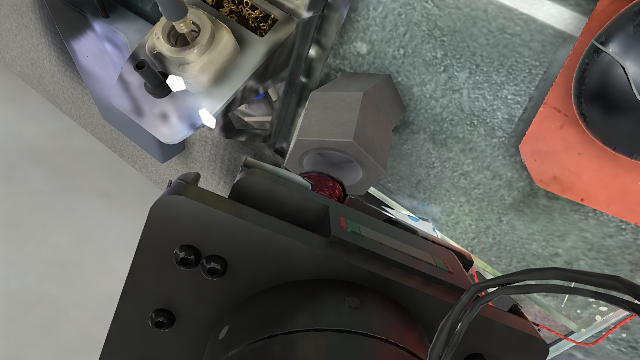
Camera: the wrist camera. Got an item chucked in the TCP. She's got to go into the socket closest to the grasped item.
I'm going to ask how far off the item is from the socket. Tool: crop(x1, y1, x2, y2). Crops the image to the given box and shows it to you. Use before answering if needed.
crop(240, 90, 380, 230)
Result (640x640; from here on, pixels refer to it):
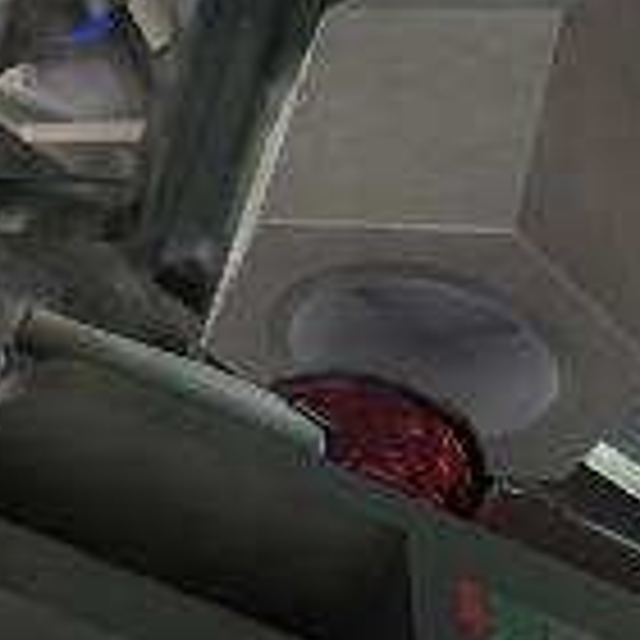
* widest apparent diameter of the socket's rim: 274 px
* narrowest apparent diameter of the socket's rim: 152 px
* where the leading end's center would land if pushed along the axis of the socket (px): (381, 366)
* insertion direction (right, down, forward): [0.22, -0.82, 0.52]
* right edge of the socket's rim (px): (555, 396)
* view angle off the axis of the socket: 56.3 degrees

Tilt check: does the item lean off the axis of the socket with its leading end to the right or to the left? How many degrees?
1.2 degrees left
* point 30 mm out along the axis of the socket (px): (366, 589)
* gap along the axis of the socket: 0.0134 m

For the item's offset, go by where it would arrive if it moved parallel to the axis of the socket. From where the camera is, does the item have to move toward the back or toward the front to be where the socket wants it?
front

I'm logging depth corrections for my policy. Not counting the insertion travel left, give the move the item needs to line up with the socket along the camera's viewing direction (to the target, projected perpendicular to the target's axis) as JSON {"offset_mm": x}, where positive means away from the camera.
{"offset_mm": -2.9}
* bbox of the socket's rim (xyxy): [289, 277, 558, 438]
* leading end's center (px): (356, 461)

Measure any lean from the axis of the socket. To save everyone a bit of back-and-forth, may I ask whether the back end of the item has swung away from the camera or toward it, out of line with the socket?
Toward

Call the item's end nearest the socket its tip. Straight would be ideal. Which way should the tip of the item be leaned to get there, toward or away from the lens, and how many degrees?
Toward the lens, 13.4°
